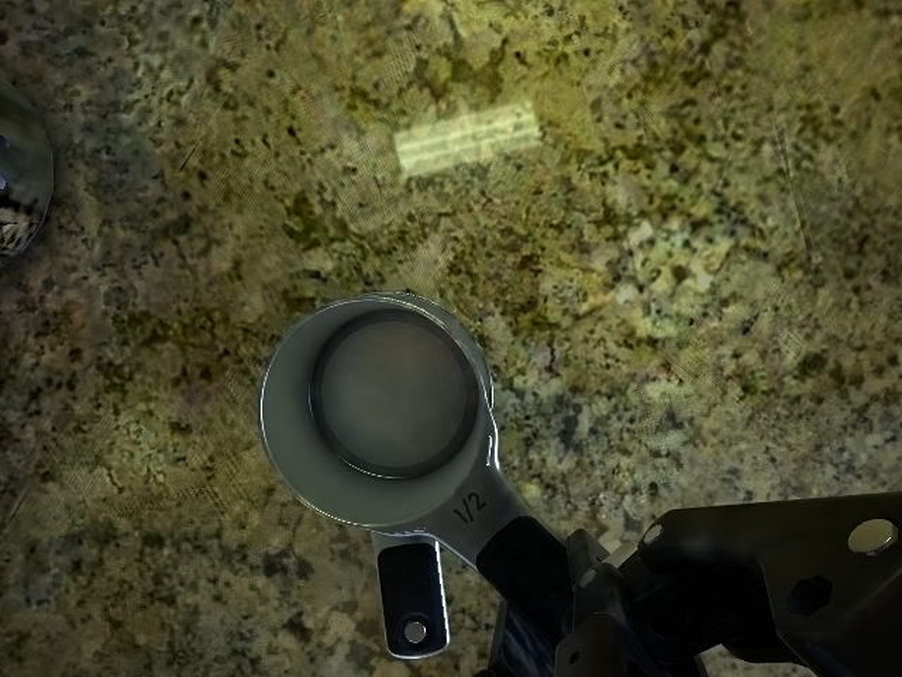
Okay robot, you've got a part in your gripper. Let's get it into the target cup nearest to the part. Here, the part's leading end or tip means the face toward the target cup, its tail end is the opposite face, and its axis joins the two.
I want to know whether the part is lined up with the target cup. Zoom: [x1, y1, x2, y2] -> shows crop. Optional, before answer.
[240, 160, 630, 550]
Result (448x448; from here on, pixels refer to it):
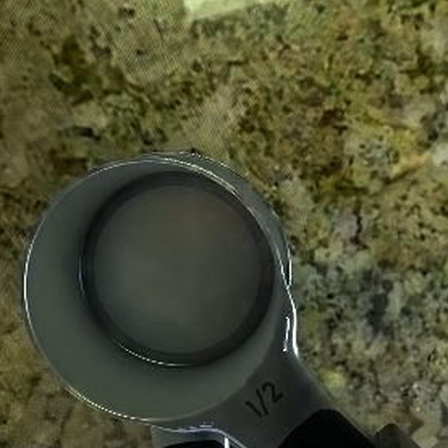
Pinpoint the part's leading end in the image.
(176, 269)
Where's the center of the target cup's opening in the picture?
(169, 271)
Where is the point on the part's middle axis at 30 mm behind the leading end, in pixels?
(153, 289)
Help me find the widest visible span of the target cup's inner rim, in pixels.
235 px
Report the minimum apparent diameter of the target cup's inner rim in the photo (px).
230 px
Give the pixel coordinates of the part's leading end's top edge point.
(174, 169)
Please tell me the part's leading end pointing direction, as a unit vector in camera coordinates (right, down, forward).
[0.09, -0.06, 0.99]
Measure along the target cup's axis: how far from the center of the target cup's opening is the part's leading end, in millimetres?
Hard to tell when looking along the axis: roughly 11 to 32 mm. A look from the side would settle it.
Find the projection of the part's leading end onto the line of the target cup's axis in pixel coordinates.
(163, 276)
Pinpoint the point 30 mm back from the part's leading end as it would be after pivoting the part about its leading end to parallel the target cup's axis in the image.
(162, 281)
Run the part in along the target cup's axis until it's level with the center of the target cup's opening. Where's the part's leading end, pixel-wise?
(181, 265)
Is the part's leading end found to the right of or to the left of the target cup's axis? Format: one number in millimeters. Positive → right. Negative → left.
4.3
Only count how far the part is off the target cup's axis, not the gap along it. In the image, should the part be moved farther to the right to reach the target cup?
No
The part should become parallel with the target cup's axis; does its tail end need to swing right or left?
Right
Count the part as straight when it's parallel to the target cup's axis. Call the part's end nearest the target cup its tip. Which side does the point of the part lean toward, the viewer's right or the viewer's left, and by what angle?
The viewer's right, 5°
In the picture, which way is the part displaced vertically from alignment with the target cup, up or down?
Up
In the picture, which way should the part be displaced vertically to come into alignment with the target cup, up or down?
Down
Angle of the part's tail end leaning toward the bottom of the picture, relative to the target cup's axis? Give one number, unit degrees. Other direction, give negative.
4
